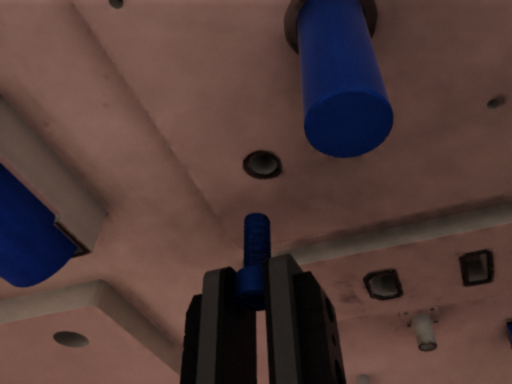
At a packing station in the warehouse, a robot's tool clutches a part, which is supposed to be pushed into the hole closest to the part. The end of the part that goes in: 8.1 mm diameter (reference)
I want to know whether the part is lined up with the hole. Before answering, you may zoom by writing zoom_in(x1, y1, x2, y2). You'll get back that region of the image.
zoom_in(170, 140, 360, 330)
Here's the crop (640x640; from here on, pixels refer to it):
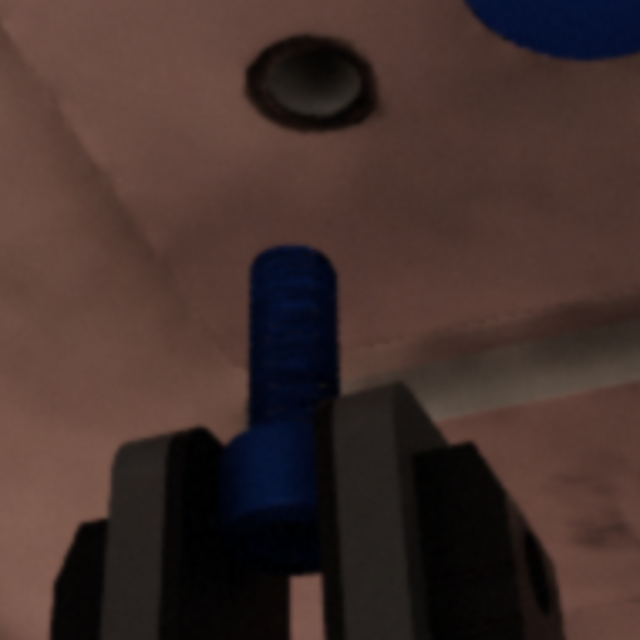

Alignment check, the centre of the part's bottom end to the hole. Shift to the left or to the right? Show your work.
Leading end at [293, 271], hole at [313, 85]
Gap along the axis ≈ 12.5 mm
Pushed straight in, it lands at [297, 176]
Its miss has a component of 13.7 px to the left
Scale that way ≈ 10.35 px/mm
Offset = 13.7 / 10.35 = 1.3 mm
=> right

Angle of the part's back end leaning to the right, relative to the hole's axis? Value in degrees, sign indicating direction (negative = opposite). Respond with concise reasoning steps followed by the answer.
Leading end at [293, 271]
20 mm back along its center line: [294, 457]
If it were straight, that would be at [286, 449]
The difference has a component of 8.3 px to the right
At about 11.75 px/mm, that's 8.3 / 11.75 = 0.7 mm
Its back end leans asin(0.7 / 20) = 2° that way, so its leading end points to the left
=> 2

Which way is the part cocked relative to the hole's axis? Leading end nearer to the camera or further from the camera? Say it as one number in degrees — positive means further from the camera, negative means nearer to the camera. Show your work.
If it were straight, the part would be seen about 49° from end-on
It's seen about 53° from end-on
Its back end leans 53 - 49 = 4° further from the camera, so its leading end points nearer to the camera
=> -4

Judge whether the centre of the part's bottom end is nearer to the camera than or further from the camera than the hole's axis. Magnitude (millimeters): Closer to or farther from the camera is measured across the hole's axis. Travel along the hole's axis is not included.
further, 12.2 mm

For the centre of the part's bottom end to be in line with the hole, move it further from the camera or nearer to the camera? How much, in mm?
nearer, 12.2 mm
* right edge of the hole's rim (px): [361, 87]
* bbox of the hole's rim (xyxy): [267, 50, 360, 119]
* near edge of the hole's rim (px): [315, 50]
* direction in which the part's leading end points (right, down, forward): [0.00, -0.75, 0.66]
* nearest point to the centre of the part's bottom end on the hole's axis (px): [311, 181]
